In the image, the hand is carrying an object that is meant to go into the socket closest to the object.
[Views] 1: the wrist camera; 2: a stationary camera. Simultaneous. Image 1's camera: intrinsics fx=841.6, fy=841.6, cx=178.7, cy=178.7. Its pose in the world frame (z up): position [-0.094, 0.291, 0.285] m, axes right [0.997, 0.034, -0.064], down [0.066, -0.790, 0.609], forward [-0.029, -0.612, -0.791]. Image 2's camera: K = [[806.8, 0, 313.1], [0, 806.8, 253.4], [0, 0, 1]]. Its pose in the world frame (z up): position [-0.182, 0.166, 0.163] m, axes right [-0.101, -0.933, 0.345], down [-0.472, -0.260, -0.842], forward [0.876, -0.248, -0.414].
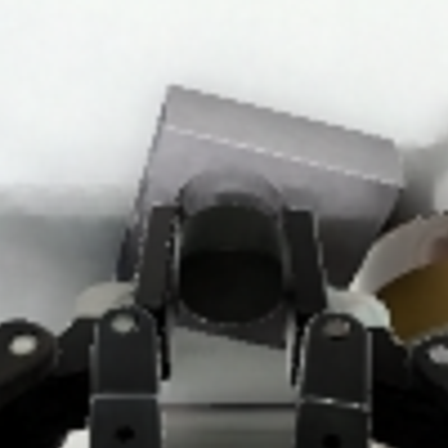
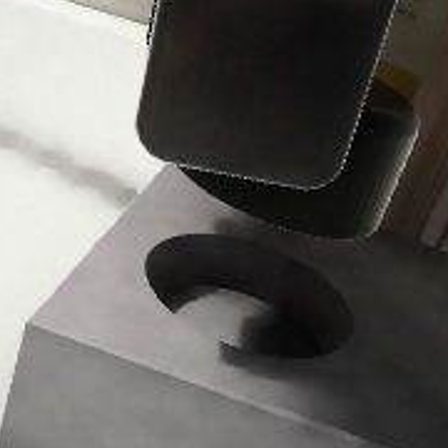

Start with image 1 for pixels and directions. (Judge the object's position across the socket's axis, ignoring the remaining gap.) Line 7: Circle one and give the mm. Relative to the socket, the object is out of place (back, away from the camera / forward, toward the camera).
Forward, toward the camera, 2.2 mm
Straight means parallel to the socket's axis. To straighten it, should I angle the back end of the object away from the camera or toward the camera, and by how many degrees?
Toward the camera, 1.9 degrees
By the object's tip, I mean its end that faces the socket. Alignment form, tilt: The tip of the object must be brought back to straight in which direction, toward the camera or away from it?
The tip must be brought back 1.9° away from the camera.
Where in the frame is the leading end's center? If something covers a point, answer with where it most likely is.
[230, 246]
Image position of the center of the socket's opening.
[229, 211]
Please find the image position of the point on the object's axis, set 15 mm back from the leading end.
[229, 289]
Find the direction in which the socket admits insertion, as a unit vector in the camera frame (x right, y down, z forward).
[0.06, -0.61, 0.79]
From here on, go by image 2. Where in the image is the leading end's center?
[275, 181]
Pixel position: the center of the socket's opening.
[252, 290]
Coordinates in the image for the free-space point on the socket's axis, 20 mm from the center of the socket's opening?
[301, 160]
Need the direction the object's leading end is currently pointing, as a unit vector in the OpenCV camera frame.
[-0.38, 0.84, 0.40]
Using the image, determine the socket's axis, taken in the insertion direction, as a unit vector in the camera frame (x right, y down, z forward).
[-0.35, 0.84, 0.41]
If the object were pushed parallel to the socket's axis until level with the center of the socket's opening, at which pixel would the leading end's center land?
[237, 285]
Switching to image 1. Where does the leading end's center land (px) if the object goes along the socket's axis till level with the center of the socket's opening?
[231, 205]
